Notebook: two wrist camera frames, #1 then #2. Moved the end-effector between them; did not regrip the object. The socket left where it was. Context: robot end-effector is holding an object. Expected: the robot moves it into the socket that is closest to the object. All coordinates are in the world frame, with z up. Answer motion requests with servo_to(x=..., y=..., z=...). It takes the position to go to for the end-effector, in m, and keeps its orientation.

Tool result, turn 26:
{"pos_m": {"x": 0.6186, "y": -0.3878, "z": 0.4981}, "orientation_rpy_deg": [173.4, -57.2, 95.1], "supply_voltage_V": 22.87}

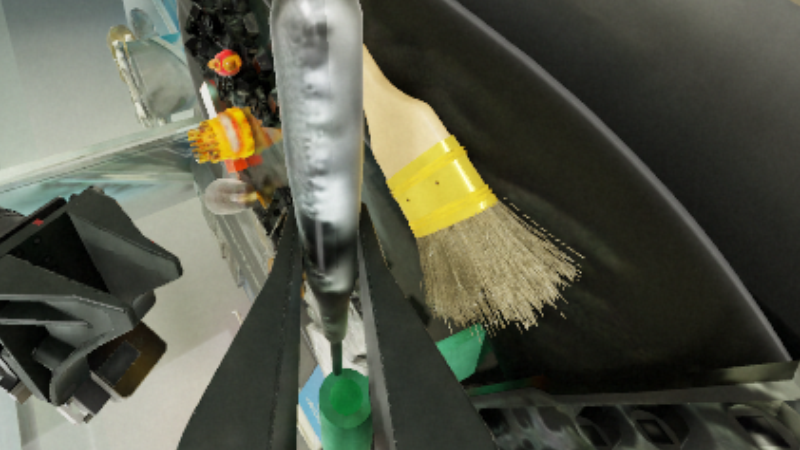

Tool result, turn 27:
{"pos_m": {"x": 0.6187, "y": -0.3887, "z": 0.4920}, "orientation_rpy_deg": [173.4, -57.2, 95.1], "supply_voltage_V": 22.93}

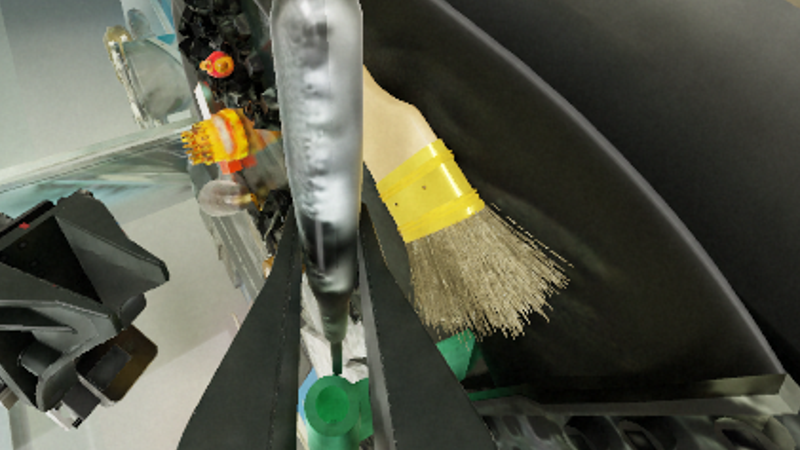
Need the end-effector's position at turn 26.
{"x": 0.6186, "y": -0.3878, "z": 0.4981}
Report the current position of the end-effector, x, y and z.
{"x": 0.6187, "y": -0.3887, "z": 0.4920}
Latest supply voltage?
22.93 V
